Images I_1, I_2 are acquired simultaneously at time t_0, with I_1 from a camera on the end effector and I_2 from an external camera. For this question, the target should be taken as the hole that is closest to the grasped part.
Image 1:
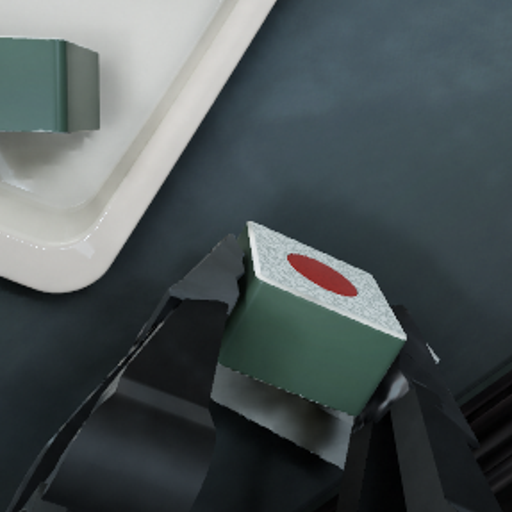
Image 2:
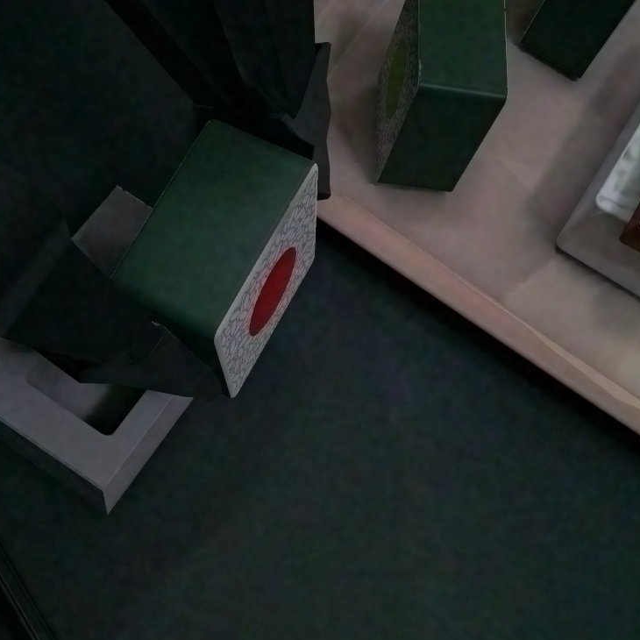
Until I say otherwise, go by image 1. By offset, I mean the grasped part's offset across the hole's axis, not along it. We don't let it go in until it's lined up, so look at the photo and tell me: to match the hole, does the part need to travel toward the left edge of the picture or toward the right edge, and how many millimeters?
Toward the right edge, 0.8 mm

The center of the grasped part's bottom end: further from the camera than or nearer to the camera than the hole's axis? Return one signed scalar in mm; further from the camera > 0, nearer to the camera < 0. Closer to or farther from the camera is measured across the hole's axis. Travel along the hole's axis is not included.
-25.3

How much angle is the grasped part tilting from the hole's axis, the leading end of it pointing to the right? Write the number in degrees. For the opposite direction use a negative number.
-1

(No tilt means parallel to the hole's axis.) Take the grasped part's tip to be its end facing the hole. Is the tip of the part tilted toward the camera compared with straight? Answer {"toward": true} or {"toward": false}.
{"toward": true}

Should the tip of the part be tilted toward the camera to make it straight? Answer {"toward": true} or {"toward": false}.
{"toward": false}

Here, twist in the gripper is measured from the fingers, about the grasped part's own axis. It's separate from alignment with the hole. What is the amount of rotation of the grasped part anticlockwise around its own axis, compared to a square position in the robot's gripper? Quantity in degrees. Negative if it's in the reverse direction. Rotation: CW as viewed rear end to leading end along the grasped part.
3

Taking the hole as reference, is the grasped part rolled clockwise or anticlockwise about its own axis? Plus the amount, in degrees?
4 deg anticlockwise

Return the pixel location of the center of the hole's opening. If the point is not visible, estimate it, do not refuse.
(319, 361)

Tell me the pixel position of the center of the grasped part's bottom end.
(293, 279)

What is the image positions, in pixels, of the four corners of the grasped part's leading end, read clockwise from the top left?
(247, 217), (372, 273), (335, 336), (211, 284)

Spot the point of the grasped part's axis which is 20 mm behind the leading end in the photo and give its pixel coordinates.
(303, 315)

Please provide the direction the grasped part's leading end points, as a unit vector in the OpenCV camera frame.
[-0.12, -0.38, 0.92]

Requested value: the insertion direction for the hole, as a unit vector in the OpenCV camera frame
[-0.06, -0.18, 0.98]

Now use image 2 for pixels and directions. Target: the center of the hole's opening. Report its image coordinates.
(119, 341)

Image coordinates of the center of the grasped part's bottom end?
(235, 308)

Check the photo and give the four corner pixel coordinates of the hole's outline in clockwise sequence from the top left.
(129, 250), (211, 304), (109, 438), (22, 379)

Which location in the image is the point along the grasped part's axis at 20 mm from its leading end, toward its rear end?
(223, 268)

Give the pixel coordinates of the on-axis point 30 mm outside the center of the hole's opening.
(115, 275)

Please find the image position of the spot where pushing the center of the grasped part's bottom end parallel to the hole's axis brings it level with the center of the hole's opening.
(232, 320)

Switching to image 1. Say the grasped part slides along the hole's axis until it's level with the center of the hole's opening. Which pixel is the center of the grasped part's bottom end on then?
(291, 274)

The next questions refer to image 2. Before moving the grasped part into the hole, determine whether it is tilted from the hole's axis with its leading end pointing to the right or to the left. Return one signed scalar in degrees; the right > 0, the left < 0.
12

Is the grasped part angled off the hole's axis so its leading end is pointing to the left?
No
